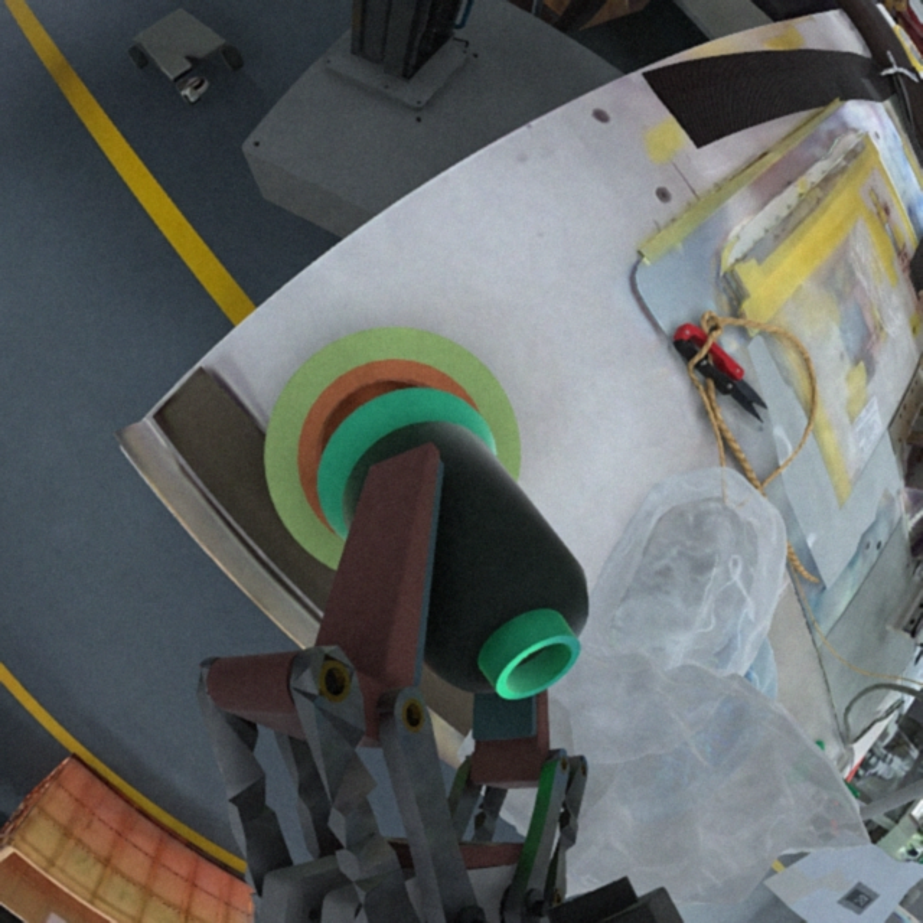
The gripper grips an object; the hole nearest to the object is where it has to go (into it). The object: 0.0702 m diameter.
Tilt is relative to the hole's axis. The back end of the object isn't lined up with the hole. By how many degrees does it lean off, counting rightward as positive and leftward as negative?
+11°
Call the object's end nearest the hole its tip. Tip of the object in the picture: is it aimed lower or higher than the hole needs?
higher
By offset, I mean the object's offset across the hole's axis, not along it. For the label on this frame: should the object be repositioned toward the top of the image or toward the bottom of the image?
Top
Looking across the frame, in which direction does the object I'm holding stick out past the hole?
To the right.
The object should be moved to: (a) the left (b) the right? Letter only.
a
